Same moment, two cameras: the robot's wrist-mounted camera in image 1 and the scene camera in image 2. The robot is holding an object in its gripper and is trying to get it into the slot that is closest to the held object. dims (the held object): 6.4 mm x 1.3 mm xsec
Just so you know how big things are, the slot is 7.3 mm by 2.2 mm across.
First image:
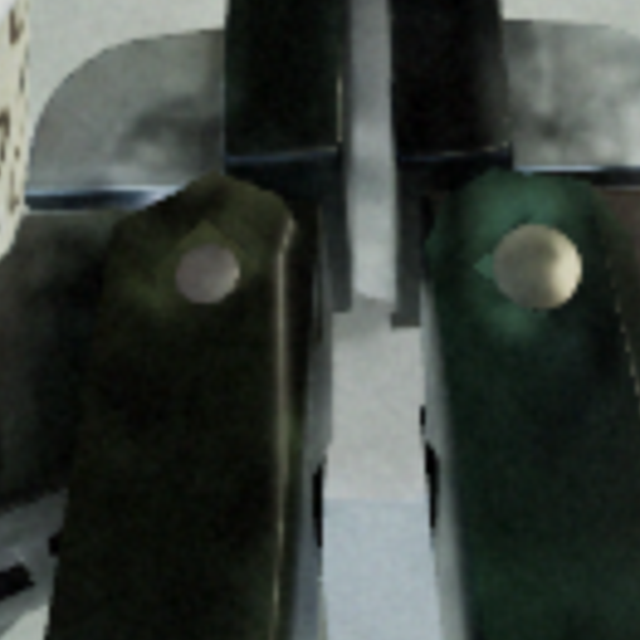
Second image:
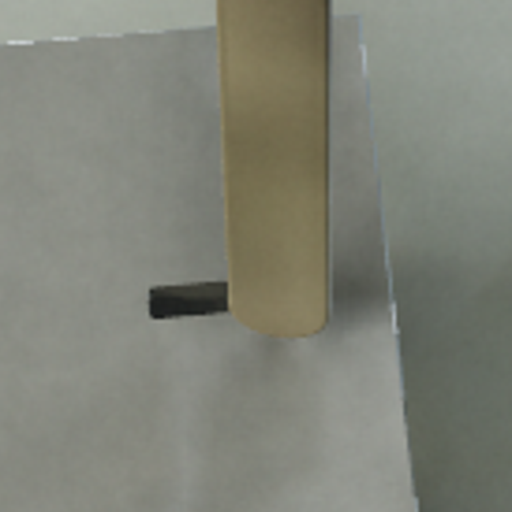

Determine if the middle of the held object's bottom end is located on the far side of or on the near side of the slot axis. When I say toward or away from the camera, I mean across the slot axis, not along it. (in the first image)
Far side
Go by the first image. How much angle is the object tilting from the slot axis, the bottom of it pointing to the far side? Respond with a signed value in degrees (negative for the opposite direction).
11
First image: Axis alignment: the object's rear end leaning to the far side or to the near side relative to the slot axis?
Near side
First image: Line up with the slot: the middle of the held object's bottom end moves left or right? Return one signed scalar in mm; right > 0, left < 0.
5
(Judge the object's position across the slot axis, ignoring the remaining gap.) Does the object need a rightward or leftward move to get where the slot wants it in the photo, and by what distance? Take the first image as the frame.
Rightward, 5 mm
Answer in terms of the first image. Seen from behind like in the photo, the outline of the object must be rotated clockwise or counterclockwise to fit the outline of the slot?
counterclockwise
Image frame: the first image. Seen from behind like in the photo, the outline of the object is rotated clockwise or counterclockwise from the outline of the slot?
clockwise
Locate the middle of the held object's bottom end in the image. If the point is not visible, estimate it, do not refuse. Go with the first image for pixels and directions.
x=380, y=293
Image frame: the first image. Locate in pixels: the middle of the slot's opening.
x=420, y=319
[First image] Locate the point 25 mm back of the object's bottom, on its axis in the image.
x=377, y=220
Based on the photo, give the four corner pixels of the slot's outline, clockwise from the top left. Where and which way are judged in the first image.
x=388, y=311, x=451, y=308, x=452, y=327, x=389, y=329
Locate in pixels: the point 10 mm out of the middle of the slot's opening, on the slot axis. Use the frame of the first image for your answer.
x=420, y=275
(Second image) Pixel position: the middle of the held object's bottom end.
x=280, y=330
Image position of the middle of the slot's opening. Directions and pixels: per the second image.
x=205, y=298
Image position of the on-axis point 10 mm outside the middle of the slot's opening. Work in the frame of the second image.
x=202, y=242
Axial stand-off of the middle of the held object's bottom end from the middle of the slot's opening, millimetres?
1 mm
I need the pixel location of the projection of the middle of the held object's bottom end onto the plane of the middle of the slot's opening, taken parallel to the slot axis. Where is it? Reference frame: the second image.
x=280, y=333
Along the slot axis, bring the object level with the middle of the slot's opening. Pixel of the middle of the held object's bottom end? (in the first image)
x=380, y=296
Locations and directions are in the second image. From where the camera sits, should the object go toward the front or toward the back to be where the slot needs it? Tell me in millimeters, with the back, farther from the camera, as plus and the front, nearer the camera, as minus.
+3 mm
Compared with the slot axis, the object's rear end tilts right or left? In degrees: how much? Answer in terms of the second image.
0°
